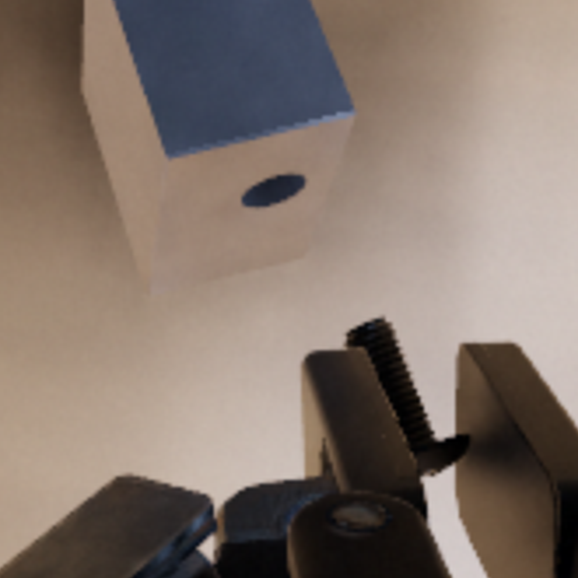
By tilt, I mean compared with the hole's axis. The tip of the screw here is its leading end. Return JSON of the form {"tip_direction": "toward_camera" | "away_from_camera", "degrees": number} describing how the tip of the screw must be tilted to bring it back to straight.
{"tip_direction": "away_from_camera", "degrees": 9}
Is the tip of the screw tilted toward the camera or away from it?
toward
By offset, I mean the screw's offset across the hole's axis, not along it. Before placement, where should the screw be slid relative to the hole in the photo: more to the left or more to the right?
It should be slid more to the left.
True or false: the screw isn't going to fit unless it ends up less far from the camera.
False
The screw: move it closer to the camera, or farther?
Farther
